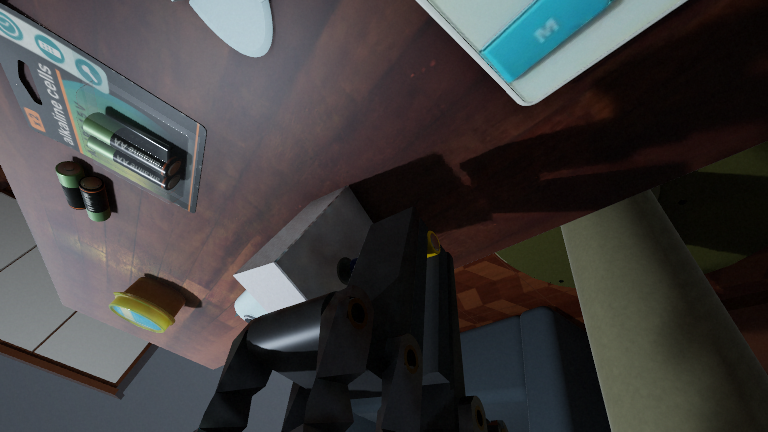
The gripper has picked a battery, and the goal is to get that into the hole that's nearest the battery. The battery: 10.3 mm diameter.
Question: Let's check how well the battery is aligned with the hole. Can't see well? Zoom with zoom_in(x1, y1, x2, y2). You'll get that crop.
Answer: zoom_in(300, 210, 400, 310)
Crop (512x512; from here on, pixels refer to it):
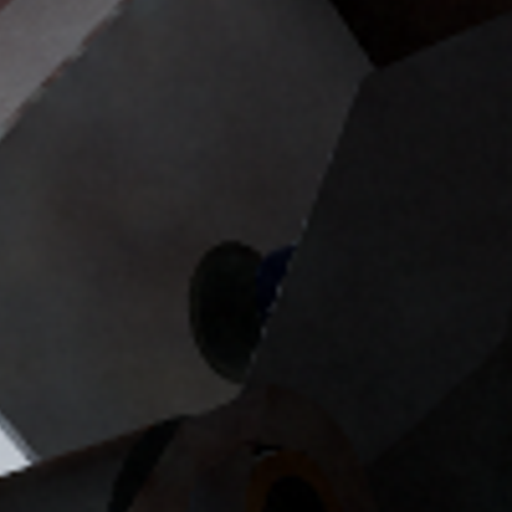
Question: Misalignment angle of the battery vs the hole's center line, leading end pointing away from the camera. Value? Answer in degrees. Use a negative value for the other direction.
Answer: -4
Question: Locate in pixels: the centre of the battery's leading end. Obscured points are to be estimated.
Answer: x=277, y=306
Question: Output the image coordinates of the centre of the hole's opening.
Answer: x=240, y=312
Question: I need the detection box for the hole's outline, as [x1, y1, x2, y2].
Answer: [198, 255, 280, 372]
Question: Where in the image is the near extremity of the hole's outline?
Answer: x=199, y=322
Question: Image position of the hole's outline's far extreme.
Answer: x=278, y=304
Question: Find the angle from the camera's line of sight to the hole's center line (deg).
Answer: 47 deg
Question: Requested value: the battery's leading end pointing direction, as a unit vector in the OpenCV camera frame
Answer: [-0.81, 0.35, 0.48]
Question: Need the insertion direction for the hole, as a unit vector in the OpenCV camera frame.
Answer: [-0.79, 0.27, 0.55]
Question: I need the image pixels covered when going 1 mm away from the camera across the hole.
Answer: 7.0
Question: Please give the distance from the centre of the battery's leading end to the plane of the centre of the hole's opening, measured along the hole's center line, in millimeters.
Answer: 6.9 mm
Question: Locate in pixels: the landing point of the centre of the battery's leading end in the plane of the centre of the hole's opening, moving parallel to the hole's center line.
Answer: x=225, y=318
